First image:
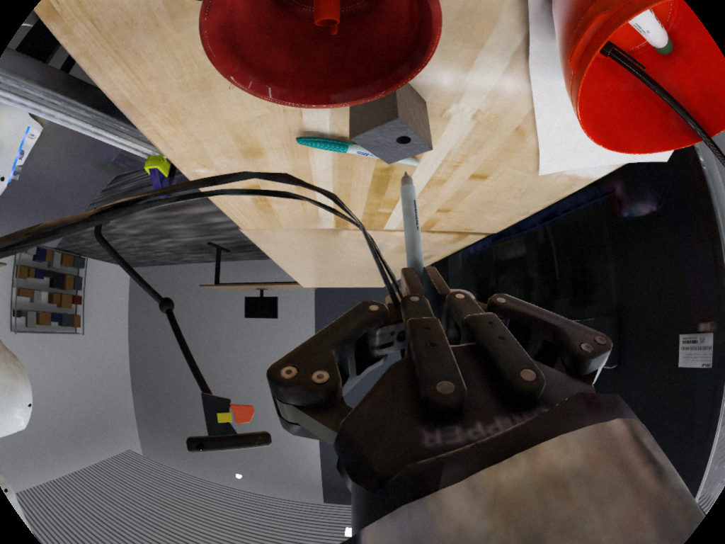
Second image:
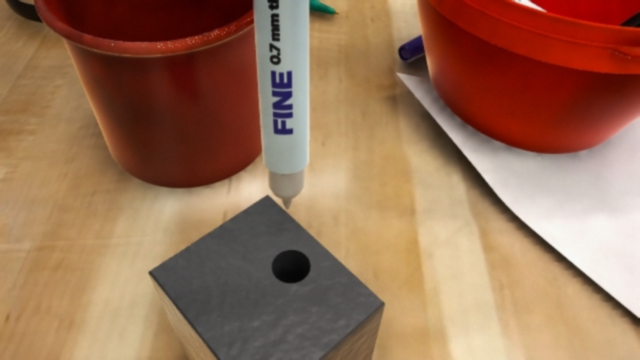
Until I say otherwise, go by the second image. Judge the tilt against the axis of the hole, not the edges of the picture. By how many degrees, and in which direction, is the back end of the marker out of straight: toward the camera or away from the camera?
10°, away from the camera
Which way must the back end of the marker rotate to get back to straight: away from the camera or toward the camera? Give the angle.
Toward the camera, 10°
